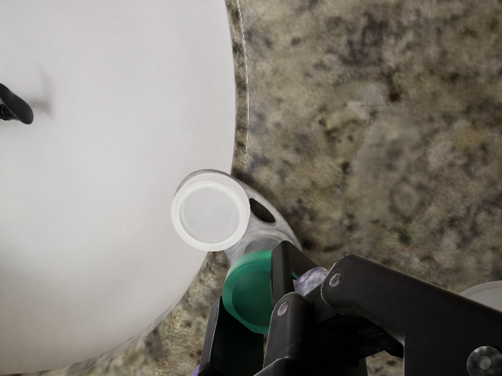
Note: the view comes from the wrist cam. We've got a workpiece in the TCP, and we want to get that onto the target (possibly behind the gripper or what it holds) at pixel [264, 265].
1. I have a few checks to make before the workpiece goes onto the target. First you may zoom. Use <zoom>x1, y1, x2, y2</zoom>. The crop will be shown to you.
<zoom>180, 216, 340, 376</zoom>
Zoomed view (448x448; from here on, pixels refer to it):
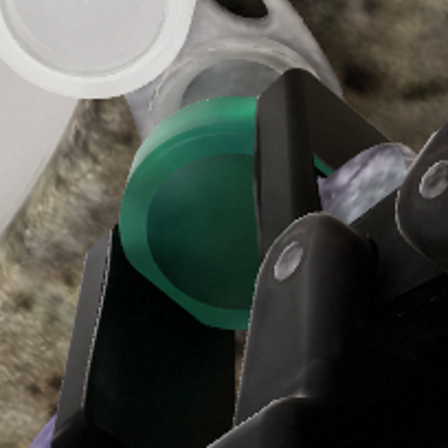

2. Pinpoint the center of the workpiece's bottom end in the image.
x=240, y=196

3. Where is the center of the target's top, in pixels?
x=238, y=137

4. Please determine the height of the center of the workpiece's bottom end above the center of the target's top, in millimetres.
12.2 mm

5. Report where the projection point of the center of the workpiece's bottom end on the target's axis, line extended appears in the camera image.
x=232, y=180

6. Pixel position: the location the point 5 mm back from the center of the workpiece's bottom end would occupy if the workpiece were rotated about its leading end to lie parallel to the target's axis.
x=238, y=216

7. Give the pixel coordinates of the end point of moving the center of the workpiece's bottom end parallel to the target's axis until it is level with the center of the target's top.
x=245, y=152

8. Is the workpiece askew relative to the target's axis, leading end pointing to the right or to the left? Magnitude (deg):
0°

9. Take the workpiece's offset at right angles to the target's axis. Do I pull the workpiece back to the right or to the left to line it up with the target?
left

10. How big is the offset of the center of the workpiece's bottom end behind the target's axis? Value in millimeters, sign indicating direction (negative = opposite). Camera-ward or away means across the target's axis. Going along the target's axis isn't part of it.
2.3
